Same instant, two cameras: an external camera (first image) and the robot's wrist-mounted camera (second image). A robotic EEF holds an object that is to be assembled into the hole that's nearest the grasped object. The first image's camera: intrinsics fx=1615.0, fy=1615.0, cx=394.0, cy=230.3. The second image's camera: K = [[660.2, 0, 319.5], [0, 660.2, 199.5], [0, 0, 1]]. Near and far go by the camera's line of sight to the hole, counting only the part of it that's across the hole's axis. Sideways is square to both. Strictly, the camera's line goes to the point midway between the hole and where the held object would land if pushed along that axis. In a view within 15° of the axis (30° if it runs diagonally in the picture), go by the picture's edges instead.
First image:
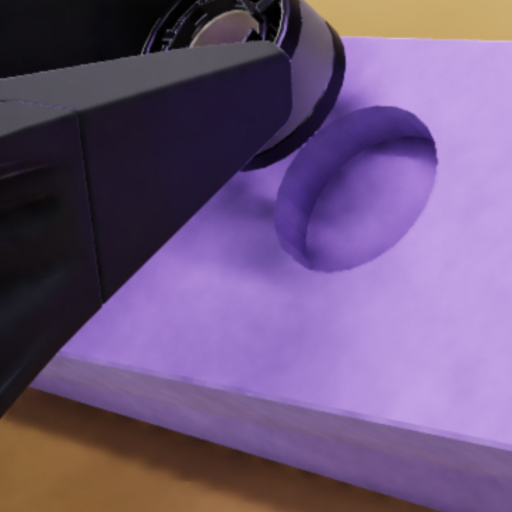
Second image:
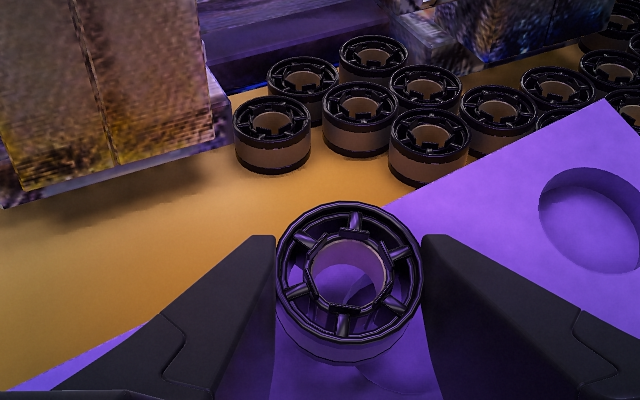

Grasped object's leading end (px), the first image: (269, 92)
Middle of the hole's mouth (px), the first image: (353, 187)
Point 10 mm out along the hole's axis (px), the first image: (315, 151)
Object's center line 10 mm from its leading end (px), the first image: (228, 55)
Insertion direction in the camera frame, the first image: [0.50, 0.46, 0.73]
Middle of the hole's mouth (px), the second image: (406, 325)
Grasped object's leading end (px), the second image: (342, 296)
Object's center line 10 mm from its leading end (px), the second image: (347, 277)
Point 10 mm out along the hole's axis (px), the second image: (416, 308)
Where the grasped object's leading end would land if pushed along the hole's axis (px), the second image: (337, 317)
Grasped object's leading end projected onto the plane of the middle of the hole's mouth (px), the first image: (313, 133)
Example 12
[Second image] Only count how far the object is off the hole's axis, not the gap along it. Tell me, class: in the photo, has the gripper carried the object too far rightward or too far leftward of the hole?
It has carried it too far leftward.
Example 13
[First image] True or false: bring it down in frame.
True
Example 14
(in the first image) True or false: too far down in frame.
False
